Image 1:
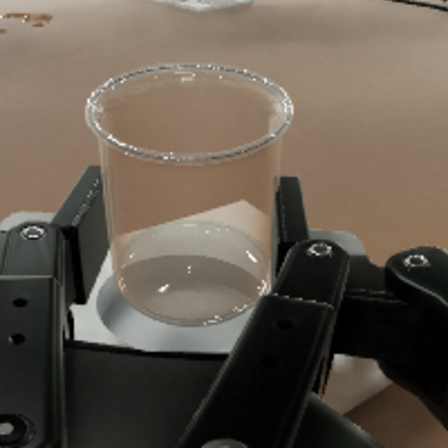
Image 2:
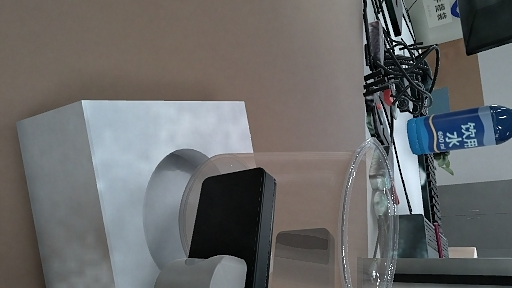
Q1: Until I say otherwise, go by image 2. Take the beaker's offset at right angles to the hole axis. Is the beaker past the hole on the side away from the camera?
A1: Yes
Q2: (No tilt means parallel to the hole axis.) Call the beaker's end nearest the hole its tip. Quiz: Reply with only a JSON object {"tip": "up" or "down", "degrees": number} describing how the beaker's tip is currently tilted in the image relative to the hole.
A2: {"tip": "up", "degrees": 7}
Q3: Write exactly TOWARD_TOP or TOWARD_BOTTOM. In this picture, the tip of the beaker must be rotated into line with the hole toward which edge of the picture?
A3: TOWARD_BOTTOM
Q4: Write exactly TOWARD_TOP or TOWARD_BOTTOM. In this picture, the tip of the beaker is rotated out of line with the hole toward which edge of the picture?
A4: TOWARD_TOP
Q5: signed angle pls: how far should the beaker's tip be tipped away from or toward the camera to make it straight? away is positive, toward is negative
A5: -3°
